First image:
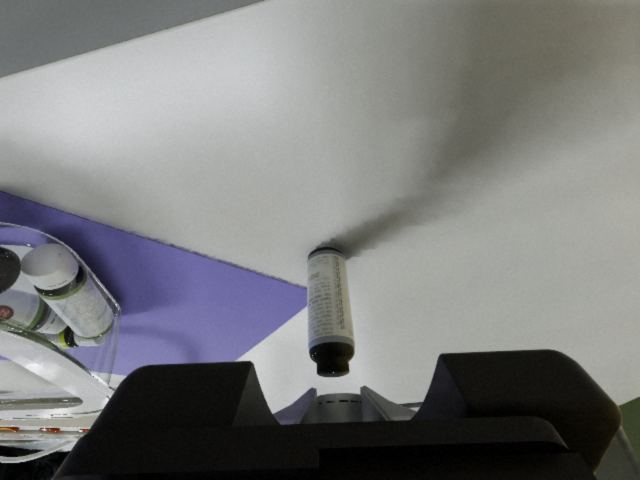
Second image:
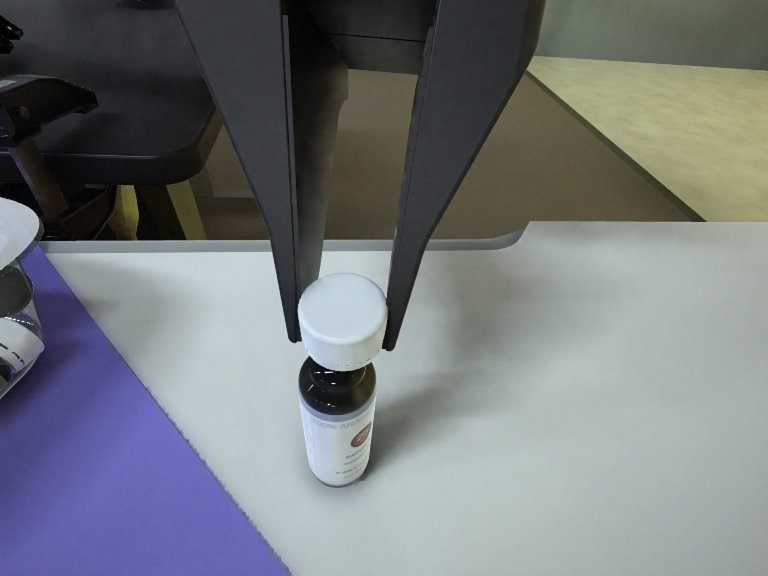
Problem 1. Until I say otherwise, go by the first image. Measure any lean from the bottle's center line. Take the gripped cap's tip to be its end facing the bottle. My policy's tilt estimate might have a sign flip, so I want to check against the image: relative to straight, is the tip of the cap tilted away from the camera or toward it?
The tip is tilted toward the camera.

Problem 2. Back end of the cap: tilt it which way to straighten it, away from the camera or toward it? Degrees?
Toward the camera, 6°

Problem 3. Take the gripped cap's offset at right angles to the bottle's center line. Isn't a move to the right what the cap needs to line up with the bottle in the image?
No

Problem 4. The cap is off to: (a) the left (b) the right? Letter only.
b
